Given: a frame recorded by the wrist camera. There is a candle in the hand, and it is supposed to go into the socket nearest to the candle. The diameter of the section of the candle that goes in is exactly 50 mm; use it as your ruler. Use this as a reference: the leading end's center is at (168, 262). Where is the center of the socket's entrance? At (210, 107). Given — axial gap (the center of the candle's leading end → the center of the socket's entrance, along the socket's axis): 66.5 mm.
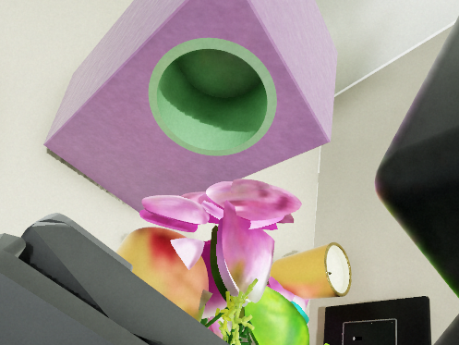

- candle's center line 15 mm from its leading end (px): (157, 285)
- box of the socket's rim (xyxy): [156, 49, 267, 150]
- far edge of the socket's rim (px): (200, 148)
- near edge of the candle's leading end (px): (177, 229)
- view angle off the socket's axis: 41 degrees
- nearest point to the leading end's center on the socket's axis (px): (181, 232)
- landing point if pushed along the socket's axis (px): (193, 154)

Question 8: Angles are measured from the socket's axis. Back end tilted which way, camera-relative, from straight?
Toward the camera.

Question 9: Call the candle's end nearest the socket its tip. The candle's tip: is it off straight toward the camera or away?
Away, by 14°.

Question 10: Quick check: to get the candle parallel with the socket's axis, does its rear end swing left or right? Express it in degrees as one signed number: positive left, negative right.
-9

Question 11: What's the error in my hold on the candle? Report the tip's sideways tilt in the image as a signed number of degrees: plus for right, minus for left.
9°

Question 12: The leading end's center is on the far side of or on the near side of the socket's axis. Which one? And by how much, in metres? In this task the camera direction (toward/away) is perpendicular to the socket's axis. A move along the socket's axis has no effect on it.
far side, 0.031 m
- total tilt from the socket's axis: 17 degrees
